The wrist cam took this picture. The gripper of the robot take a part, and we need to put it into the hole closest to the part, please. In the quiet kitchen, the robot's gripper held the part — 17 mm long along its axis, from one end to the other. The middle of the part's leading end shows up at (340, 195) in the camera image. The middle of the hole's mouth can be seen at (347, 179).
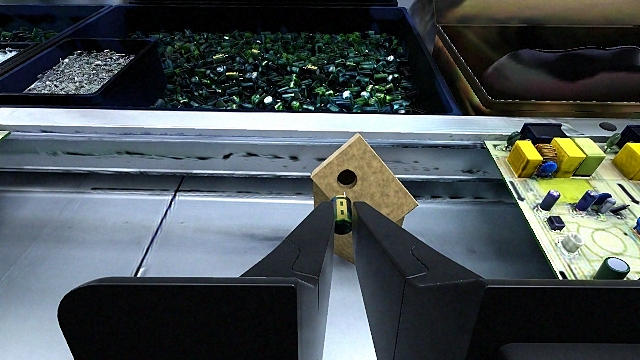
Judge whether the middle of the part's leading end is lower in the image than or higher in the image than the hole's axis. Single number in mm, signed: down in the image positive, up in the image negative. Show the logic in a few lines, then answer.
Leading end at (340, 195), hole at (347, 179)
Gap along the axis ≈ 30.8 mm
Pushed straight in, it lands at (339, 180)
Its miss has a component of 0.5 px down in the image
Scale that way ≈ 1.99 px/mm
Offset = 0.5 / 1.99 = 0.3 mm
Final answer: 0.3

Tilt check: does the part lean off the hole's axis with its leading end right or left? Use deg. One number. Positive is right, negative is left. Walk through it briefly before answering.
Leading end at (340, 195)
10 mm back along its center line: (341, 213)
If it were straight, that would be at (340, 202)
The difference has a component of 0.8 px right
At about 2.71 px/mm, that's 0.8 / 2.71 = 0.3 mm
Its tail end leans asin(0.3 / 10) = 2° that way, so its leading end points left
Final answer: -2

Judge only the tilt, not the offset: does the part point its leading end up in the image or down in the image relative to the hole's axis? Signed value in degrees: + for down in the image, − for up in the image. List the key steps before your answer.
Leading end at (340, 195)
10 mm back along its center line: (341, 213)
If it were straight, that would be at (340, 202)
The difference has a component of 11.4 px down in the image
At about 2.6 px/mm, that's 11.4 / 2.6 = 4.4 mm
Its tail end leans asin(4.4 / 10) = 26° that way, so its leading end points up in the image
Final answer: -26
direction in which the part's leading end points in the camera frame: [0.01, -0.61, 0.79]
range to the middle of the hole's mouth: 15.6 cm
